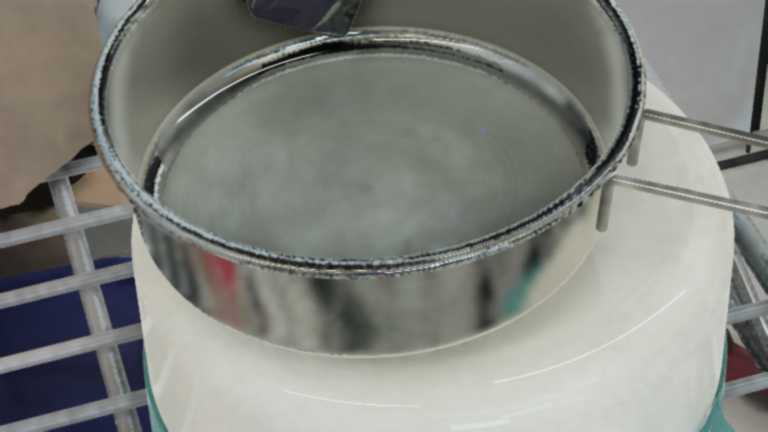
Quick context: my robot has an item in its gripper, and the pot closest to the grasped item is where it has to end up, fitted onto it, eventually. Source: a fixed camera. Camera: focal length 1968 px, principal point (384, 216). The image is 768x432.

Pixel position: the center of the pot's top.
(424, 184)
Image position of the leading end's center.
(373, 192)
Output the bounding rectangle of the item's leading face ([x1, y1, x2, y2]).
[144, 47, 604, 363]
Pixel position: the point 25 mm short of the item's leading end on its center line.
(366, 90)
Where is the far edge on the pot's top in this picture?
(413, 16)
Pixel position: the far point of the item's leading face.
(368, 48)
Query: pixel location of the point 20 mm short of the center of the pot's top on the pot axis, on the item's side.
(421, 106)
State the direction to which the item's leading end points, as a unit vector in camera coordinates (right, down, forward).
[0.04, 0.72, 0.69]
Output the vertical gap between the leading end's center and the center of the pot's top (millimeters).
11.6 mm
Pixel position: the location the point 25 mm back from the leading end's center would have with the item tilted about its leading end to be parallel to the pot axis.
(367, 90)
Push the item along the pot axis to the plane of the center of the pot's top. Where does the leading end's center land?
(376, 236)
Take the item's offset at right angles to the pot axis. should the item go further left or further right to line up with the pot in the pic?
further right
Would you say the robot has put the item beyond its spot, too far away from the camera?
No
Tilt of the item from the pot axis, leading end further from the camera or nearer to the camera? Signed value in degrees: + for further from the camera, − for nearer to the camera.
0
